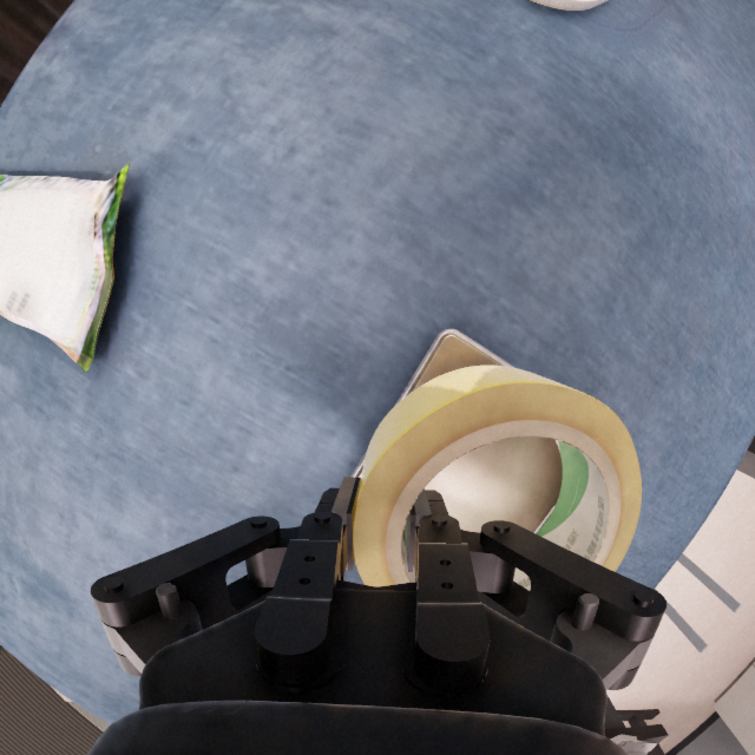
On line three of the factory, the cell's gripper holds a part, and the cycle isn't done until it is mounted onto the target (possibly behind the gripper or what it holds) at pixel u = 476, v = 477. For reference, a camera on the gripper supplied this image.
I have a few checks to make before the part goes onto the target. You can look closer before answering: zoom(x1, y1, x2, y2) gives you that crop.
zoom(260, 250, 680, 670)
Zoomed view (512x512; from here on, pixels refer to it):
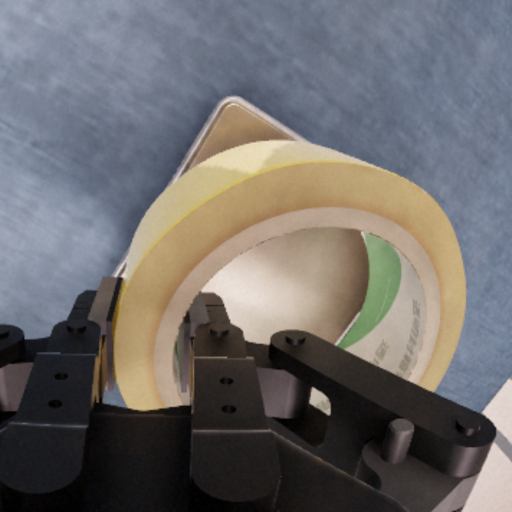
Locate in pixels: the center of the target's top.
[264, 276]
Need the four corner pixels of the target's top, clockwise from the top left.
[229, 95], [419, 223], [284, 408], [87, 323]
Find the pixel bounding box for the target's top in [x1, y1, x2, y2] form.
[87, 95, 419, 408]
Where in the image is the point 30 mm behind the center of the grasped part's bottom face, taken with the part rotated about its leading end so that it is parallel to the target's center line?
[298, 325]
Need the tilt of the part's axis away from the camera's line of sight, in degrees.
28 degrees
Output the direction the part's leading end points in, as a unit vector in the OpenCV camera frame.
[0.04, -0.15, 0.99]
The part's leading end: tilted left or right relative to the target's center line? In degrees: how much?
Right, 4 degrees
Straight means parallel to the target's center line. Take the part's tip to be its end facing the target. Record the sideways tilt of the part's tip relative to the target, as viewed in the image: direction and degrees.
Right, 4°
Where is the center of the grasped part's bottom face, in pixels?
[272, 285]
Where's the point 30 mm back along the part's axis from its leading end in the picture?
[292, 324]
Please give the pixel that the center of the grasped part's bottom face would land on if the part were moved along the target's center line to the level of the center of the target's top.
[265, 275]
